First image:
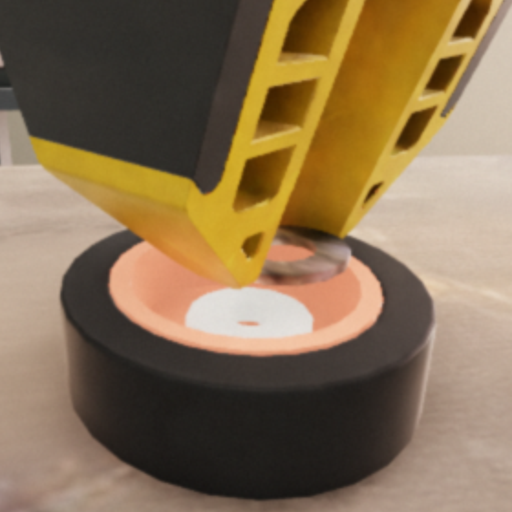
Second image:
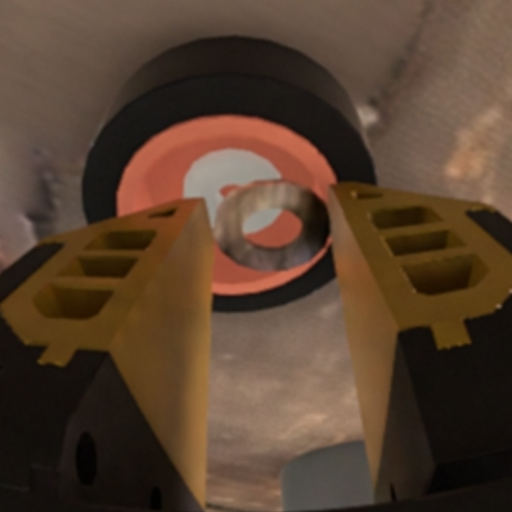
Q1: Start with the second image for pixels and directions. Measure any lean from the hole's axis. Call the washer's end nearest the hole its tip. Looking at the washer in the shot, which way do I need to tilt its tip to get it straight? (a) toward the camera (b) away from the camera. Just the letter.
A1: a
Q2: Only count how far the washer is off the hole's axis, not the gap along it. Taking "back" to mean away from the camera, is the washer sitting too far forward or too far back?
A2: too far back
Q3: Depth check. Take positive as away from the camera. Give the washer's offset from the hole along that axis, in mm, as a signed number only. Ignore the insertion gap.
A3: +1
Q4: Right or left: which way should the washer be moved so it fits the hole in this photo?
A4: left
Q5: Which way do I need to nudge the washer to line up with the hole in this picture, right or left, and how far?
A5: Left, 10 mm
